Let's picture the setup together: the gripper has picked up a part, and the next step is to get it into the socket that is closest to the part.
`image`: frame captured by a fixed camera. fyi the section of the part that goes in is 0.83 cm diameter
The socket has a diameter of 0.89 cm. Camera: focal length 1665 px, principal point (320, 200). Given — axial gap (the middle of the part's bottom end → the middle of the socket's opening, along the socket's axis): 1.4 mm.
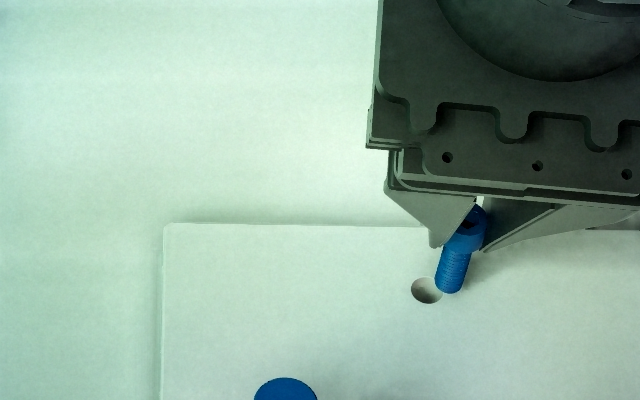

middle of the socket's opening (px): (427, 289)
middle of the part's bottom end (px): (448, 282)
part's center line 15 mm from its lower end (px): (457, 248)
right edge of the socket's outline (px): (442, 293)
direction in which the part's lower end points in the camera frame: [-0.11, 0.66, 0.74]
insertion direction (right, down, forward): [-0.08, 0.61, 0.79]
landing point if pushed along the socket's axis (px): (447, 285)
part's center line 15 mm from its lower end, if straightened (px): (455, 251)
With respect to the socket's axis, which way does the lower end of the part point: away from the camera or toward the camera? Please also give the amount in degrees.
4 degrees toward
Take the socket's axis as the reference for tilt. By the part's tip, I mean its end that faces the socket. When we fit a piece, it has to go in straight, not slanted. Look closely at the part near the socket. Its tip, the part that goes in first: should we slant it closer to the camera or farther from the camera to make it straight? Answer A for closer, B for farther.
B
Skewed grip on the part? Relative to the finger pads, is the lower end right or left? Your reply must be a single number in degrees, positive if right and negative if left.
1
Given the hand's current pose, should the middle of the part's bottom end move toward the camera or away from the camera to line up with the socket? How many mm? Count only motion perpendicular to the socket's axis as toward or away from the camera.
3.3 mm toward
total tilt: 4 degrees
